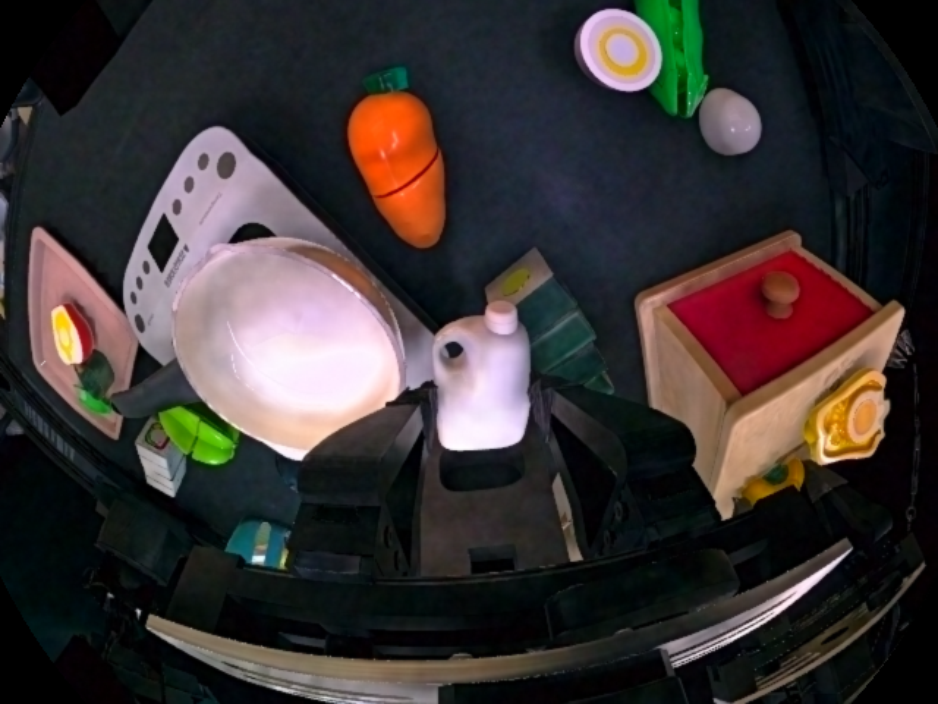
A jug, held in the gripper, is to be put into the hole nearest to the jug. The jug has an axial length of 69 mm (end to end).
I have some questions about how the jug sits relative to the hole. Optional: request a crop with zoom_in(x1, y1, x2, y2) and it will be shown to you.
zoom_in(360, 270, 630, 540)
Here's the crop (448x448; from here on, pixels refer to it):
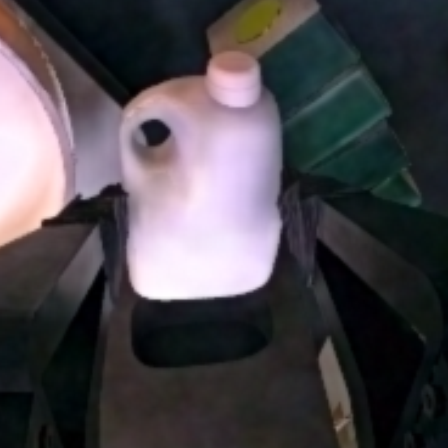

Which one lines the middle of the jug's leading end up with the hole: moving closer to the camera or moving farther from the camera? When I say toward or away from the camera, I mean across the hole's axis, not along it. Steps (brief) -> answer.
Leading end at [199, 263], hole at [201, 324]
Gap along the axis ≈ 23.6 mm
Pushed straight in, it lands at [202, 309]
Its miss has a component of 14.6 px farther from the camera
Scale that way ≈ 2.49 px/mm
Offset = 14.6 / 2.49 = 5.9 mm
Final answer: closer

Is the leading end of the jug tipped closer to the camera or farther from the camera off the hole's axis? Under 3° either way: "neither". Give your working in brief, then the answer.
Leading end at [199, 263]
50 mm back along its center line: [204, 128]
If it were straight, that would be at [190, 128]
The difference has a component of 0.9 px closer to the camera
At about 2.47 px/mm, that's 0.9 / 2.47 = 0.4 mm
Its back end leans asin(0.4 / 50) = 0° that way
Final answer: neither

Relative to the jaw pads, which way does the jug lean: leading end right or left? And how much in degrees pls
left, 2°

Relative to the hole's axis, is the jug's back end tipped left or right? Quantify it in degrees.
right, 4°

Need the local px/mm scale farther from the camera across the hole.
2.5

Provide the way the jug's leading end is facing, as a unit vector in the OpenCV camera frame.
[0.00, 0.79, 0.61]
